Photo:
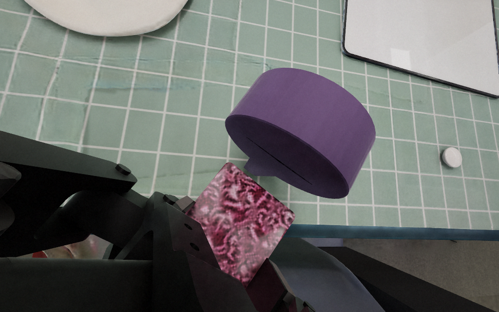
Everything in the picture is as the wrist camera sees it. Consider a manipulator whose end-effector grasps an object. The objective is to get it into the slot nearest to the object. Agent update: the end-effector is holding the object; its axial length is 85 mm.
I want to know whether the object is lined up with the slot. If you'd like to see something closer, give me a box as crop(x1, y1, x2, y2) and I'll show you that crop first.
crop(210, 110, 400, 300)
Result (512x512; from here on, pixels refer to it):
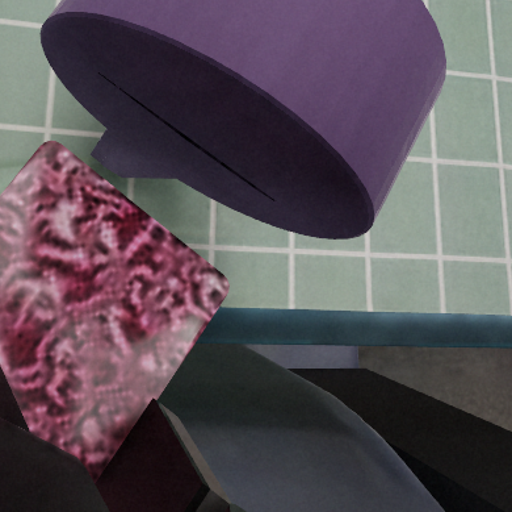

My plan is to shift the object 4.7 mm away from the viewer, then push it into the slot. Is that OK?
No. Swing the object's back end 4 degrees to the right and 3 degrees toward the viewer, pivoting on its leading end. Then make that move, and guide it straight in.

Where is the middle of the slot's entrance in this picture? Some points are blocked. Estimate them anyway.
(187, 138)

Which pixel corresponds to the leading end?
(142, 209)

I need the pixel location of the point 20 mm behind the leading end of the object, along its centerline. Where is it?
(90, 280)

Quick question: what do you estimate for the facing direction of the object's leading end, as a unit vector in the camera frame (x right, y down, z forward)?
[0.61, -0.77, 0.17]

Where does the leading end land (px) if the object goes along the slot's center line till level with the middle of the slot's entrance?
(190, 134)

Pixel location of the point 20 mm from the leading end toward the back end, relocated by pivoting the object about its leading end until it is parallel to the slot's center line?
(95, 284)

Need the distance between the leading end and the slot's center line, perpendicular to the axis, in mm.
4.7
